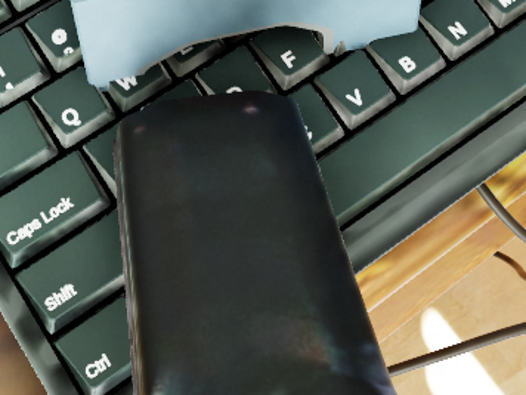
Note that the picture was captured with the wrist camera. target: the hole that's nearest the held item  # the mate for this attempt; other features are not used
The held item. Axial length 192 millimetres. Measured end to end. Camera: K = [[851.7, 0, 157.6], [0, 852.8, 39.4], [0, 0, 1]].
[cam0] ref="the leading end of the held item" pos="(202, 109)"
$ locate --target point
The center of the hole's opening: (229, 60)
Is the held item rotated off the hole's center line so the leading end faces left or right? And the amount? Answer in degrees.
right, 5 degrees

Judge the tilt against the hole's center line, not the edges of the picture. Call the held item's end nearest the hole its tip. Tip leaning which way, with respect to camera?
Away from the camera.

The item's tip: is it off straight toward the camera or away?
Away, by 6°.

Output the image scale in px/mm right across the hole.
3.5

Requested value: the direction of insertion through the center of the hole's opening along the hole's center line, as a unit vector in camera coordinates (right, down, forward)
[-0.19, -0.64, 0.74]

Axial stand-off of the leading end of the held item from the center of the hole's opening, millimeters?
16 mm

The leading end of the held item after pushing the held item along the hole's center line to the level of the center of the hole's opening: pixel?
(189, 70)

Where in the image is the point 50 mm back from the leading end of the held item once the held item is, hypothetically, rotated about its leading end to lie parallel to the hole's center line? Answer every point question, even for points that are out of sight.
(252, 263)

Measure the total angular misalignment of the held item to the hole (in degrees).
8 degrees
